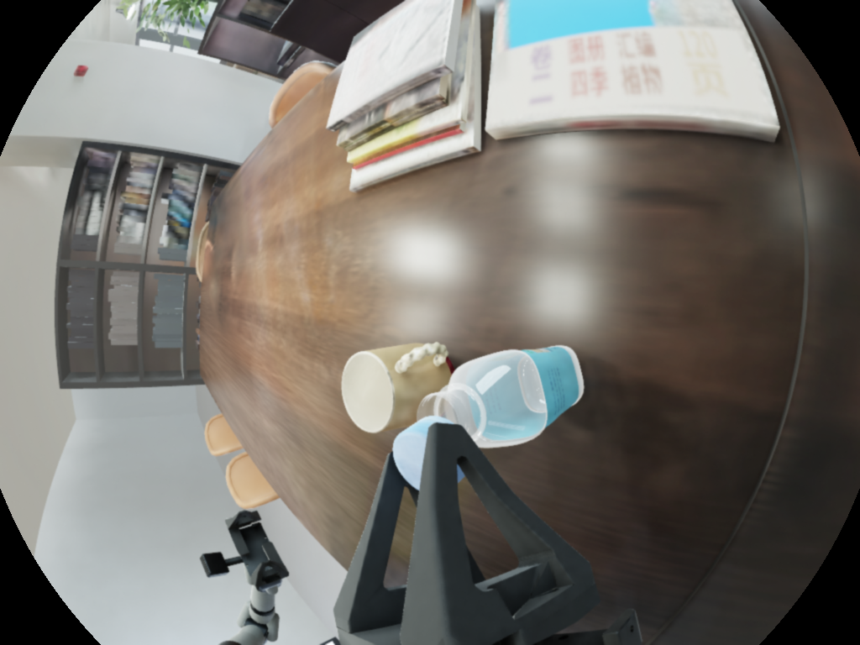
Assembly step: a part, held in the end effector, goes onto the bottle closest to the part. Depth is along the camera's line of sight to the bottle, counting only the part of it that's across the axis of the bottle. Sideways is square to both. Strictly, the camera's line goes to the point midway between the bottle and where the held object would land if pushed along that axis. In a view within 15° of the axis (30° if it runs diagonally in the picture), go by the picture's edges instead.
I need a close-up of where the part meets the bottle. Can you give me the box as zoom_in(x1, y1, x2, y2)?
zoom_in(380, 360, 550, 530)
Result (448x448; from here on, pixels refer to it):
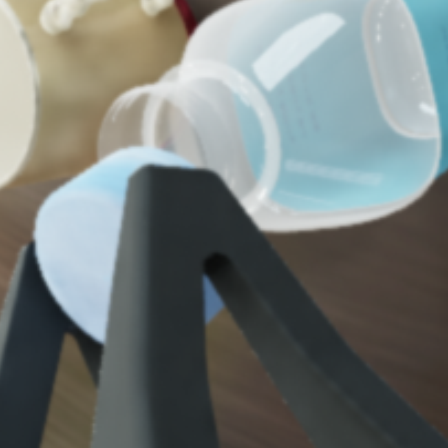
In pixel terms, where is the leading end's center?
(166, 230)
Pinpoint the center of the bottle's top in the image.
(152, 162)
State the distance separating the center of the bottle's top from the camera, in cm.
14.8 cm
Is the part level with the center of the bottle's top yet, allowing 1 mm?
No
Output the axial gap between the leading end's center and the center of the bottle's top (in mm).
9.2 mm
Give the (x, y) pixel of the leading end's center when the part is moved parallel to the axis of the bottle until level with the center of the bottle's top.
(200, 215)
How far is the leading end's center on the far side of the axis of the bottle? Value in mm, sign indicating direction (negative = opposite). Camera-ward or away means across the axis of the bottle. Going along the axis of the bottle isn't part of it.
-6.0
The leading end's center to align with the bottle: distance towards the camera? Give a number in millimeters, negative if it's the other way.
-6.0
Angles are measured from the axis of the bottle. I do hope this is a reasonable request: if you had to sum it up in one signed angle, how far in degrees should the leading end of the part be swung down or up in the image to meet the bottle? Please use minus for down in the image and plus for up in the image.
-12°
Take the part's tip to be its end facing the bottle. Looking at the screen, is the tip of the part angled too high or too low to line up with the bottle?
Too high
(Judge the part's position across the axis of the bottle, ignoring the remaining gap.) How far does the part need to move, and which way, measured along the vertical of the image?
11.7 mm toward the top
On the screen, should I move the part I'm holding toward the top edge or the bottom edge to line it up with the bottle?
top
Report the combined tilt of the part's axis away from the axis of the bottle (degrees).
12 degrees
